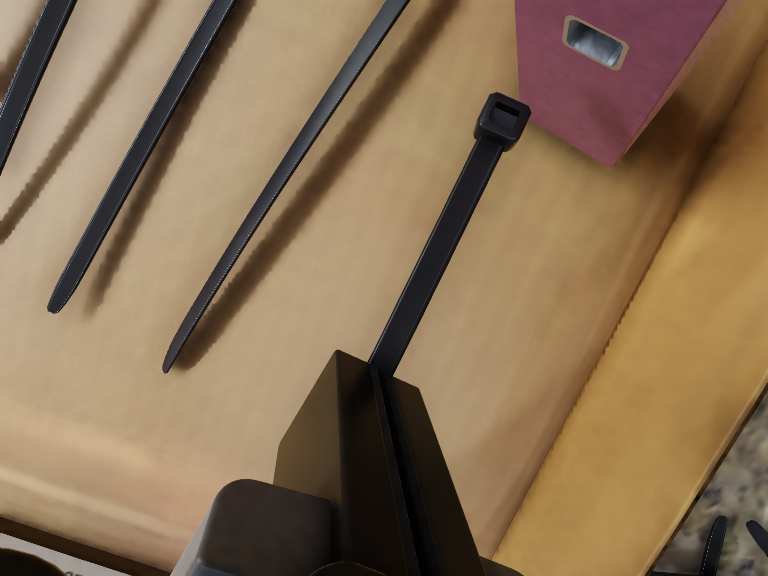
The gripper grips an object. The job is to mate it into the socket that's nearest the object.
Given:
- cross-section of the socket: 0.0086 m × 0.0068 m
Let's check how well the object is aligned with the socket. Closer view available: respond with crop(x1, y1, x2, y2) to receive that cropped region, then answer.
crop(340, 0, 710, 370)
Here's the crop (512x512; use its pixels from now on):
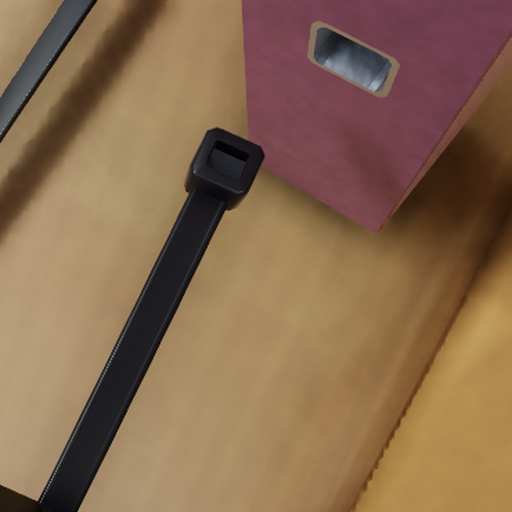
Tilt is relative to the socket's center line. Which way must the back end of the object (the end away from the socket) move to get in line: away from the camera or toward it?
Away from the camera
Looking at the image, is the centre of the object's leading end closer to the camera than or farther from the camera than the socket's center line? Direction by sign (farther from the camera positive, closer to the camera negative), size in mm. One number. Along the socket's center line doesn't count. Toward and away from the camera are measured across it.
+3.6
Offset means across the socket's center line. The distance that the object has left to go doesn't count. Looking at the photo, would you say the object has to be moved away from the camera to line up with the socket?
No
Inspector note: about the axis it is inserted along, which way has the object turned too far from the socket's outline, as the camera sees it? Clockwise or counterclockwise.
clockwise
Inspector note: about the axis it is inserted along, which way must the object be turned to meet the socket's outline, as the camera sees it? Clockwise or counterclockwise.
counterclockwise
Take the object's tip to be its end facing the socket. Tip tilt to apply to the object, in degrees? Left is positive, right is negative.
-8°
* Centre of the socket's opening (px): (350, 60)
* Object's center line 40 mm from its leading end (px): (73, 442)
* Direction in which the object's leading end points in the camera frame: [0.47, -0.88, -0.07]
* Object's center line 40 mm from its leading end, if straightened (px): (41, 414)
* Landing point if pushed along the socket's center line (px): (303, 49)
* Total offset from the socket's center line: 6.1 mm
